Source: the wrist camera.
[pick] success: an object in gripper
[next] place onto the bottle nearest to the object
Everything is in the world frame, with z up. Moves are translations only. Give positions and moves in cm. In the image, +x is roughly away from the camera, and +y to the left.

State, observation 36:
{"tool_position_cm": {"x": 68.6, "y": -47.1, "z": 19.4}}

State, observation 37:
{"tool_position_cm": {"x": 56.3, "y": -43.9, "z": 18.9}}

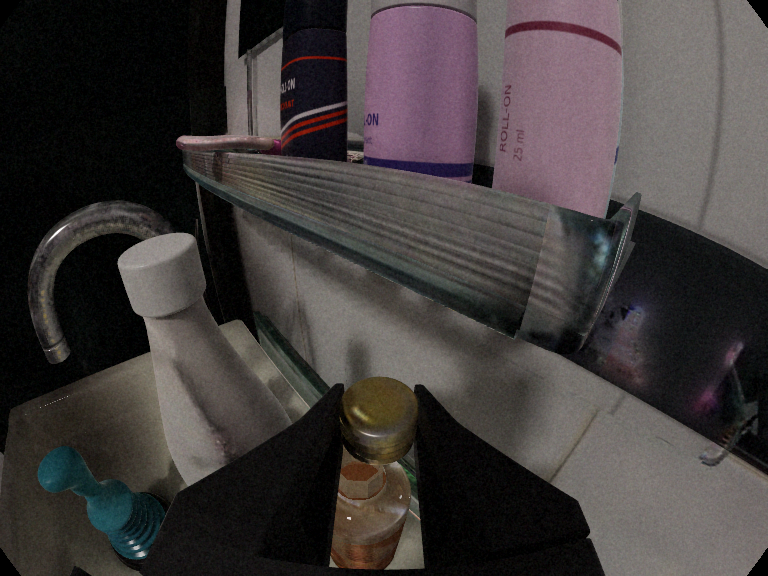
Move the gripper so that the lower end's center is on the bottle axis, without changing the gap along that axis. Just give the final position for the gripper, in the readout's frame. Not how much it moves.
{"x": 56.0, "y": -43.1, "z": 18.9}

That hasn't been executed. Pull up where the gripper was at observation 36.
{"x": 68.6, "y": -47.1, "z": 19.4}

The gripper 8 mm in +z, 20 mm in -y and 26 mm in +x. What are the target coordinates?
{"x": 58.9, "y": -45.9, "z": 19.7}
